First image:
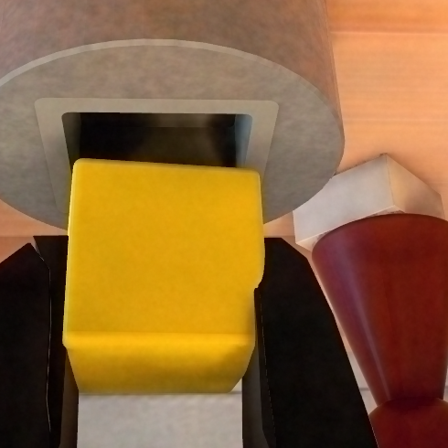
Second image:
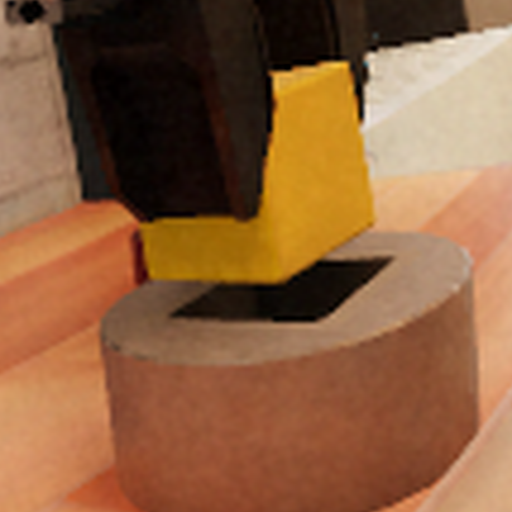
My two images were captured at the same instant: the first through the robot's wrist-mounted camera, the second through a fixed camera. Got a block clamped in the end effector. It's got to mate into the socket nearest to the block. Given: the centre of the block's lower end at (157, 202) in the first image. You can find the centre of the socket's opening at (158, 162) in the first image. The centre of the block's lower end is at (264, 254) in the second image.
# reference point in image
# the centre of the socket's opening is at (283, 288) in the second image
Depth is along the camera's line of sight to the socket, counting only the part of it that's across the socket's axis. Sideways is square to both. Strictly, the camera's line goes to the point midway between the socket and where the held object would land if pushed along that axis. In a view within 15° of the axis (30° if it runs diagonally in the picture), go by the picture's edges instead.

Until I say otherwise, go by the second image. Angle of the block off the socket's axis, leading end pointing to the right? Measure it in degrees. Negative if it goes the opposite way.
+1
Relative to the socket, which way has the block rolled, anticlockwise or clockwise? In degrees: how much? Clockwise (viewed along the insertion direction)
clockwise, 7°
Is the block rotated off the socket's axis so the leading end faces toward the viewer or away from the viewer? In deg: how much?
toward, 1°
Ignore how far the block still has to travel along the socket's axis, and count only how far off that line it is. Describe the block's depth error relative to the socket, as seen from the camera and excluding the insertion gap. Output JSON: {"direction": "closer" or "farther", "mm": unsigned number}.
{"direction": "farther", "mm": 1.6}
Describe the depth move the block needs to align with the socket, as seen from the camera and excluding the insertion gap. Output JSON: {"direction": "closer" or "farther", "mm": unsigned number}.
{"direction": "closer", "mm": 1.6}
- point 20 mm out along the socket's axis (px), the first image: (157, 269)
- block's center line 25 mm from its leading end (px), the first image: (157, 345)
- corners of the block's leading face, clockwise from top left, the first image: (74, 154), (261, 166), (224, 241), (67, 234)
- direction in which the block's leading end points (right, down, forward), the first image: [-0.05, -0.86, 0.50]
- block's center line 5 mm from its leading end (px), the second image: (260, 226)
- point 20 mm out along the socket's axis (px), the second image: (268, 176)
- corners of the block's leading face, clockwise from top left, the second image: (145, 281), (250, 229), (380, 223), (282, 285)
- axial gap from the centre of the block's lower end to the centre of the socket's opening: 6.3 mm
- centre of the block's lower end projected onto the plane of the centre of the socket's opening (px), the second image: (269, 288)
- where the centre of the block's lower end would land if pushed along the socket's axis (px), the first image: (158, 171)
